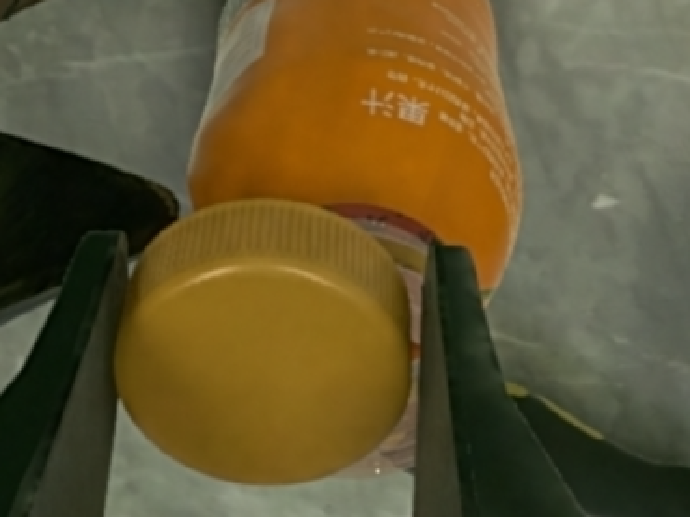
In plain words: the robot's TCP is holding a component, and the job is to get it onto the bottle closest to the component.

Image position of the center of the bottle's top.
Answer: (350, 401)
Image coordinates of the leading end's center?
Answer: (268, 314)
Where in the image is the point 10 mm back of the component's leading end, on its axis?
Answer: (263, 367)
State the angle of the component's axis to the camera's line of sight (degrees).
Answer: 42°
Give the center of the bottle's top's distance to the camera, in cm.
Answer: 19.4 cm
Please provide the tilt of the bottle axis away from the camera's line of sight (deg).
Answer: 47°
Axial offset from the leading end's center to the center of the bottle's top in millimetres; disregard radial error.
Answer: 6 mm
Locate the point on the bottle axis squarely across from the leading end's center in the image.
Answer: (349, 434)
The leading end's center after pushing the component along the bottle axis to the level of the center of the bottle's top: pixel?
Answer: (271, 283)
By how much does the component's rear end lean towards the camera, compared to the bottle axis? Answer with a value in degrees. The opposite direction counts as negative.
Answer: 1
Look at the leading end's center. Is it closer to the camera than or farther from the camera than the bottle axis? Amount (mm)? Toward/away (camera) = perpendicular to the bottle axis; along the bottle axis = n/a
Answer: closer, 22 mm
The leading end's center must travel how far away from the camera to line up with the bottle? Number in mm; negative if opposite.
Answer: 22
